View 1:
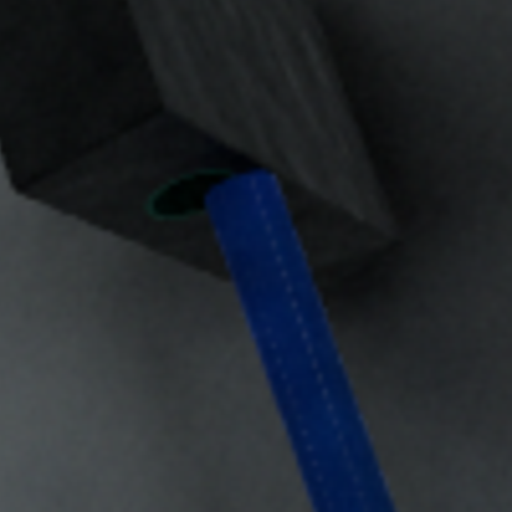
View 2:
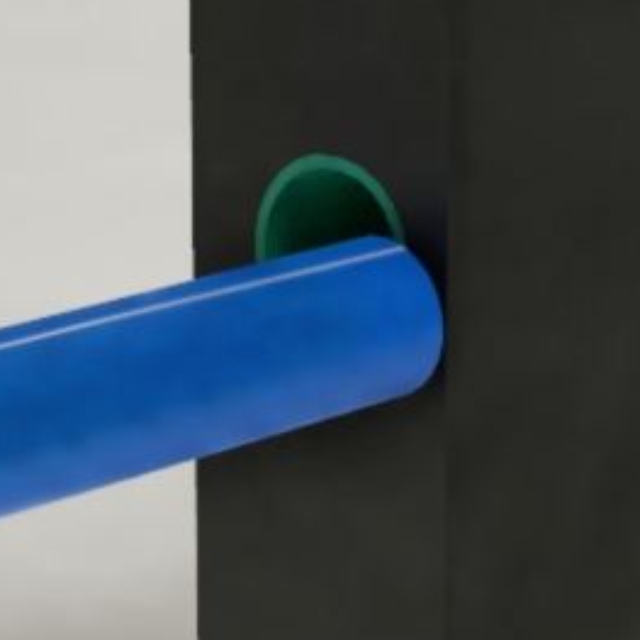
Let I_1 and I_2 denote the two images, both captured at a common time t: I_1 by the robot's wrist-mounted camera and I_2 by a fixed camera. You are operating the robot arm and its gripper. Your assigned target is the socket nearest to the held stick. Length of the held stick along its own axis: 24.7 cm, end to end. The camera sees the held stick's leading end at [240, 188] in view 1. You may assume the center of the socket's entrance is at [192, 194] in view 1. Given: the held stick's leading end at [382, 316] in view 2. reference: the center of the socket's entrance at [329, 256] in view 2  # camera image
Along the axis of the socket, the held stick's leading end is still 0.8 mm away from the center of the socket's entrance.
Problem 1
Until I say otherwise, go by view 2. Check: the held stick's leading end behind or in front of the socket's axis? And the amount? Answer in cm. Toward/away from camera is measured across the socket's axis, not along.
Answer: 0.37 cm in front
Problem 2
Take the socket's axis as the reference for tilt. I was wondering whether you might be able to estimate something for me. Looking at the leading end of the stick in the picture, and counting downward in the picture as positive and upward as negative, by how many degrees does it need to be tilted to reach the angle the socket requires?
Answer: +4°
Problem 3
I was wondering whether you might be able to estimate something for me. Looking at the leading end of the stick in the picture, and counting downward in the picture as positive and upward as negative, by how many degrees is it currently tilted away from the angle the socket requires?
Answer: -4°
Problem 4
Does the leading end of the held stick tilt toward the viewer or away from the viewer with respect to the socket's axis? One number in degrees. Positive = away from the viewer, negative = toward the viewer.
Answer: -2
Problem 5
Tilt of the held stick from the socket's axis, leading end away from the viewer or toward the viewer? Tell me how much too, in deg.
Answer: 2° toward
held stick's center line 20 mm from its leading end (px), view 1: [302, 358]
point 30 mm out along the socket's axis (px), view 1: [282, 449]
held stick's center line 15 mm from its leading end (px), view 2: [157, 380]
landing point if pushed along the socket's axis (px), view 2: [394, 313]
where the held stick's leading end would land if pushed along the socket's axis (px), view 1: [237, 182]
